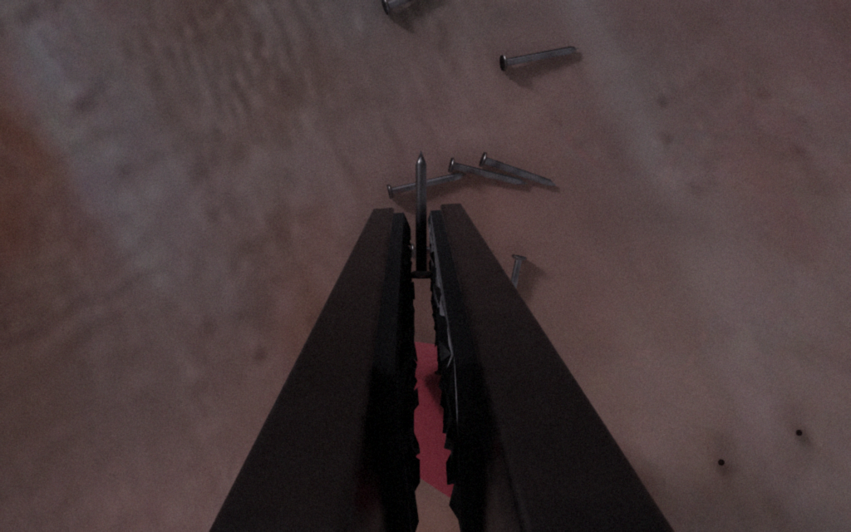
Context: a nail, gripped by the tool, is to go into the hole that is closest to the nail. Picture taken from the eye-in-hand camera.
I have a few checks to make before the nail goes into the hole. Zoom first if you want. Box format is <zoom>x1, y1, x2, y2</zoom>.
<zoom>220, 30, 630, 440</zoom>
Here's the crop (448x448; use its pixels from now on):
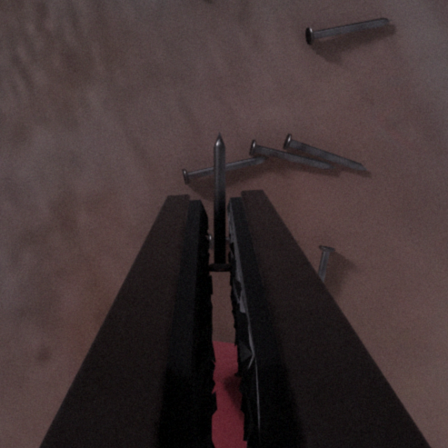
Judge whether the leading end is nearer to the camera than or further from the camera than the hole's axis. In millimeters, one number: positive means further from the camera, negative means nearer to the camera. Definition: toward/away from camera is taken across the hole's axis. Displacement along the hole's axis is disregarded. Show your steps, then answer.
Leading end at [219, 270], hole at [248, 372]
Gap along the axis ≈ 19.5 mm
Pushed straight in, it lands at [235, 379]
Its miss has a component of 4.3 px nearer to the camera
Scale that way ≈ 1.4 px/mm
Offset = 4.3 / 1.4 = 3.1 mm
Final answer: -3.1
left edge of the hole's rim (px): [233, 375]
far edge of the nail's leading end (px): [220, 268]
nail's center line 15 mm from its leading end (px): [219, 185]
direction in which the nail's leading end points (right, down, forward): [0.00, 1.00, 0.09]
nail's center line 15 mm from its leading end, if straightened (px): [208, 186]
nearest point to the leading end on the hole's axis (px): [234, 267]
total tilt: 9 deg
